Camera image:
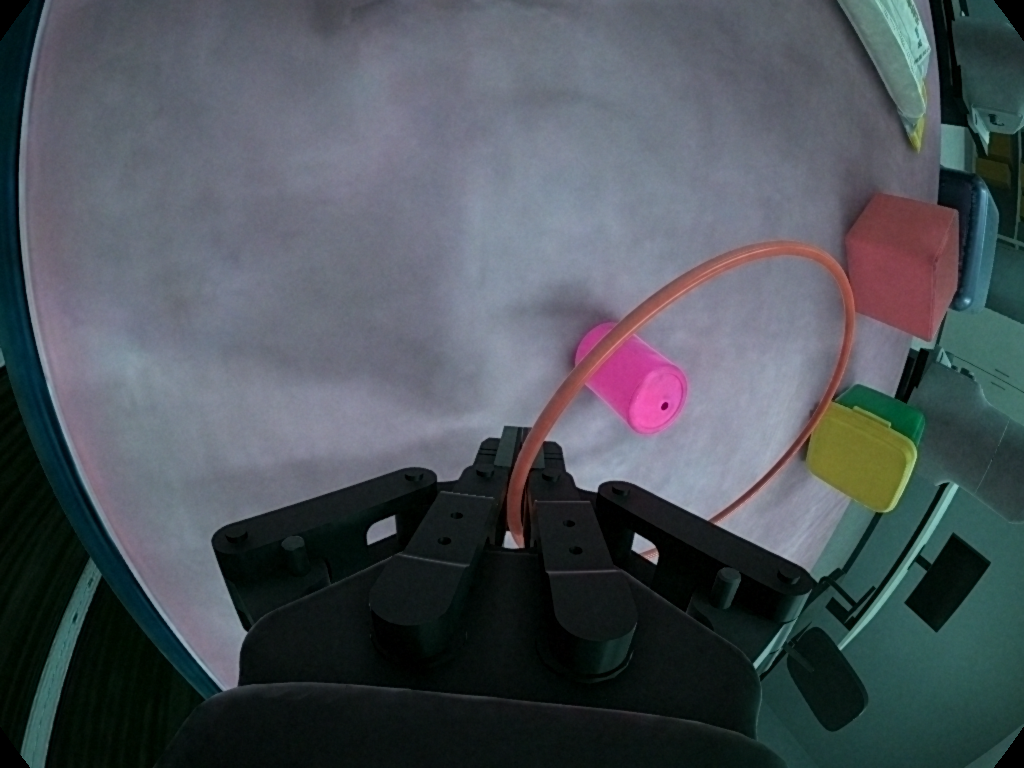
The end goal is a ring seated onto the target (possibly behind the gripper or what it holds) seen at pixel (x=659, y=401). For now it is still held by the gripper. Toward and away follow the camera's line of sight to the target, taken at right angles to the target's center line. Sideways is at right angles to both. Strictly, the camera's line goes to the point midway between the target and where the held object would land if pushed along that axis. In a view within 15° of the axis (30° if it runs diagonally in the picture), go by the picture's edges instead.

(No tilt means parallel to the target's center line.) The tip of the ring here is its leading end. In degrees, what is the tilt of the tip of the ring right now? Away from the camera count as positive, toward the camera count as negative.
-7°
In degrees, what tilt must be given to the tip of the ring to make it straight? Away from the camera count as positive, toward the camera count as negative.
+7°
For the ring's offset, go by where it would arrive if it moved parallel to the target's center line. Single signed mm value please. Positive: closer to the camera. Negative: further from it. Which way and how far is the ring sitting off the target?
-10
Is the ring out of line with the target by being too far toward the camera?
No
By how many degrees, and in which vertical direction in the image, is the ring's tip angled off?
11° up
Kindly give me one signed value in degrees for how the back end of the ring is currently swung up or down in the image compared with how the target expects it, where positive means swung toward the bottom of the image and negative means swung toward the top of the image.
+11°
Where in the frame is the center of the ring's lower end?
(709, 442)
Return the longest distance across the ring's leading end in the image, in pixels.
422 px
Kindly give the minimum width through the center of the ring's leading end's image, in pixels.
215 px
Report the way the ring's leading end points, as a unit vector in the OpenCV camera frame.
[-0.31, -0.60, 0.74]
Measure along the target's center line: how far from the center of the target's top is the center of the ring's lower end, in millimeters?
21 mm
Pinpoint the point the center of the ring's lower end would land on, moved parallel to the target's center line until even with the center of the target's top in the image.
(673, 414)
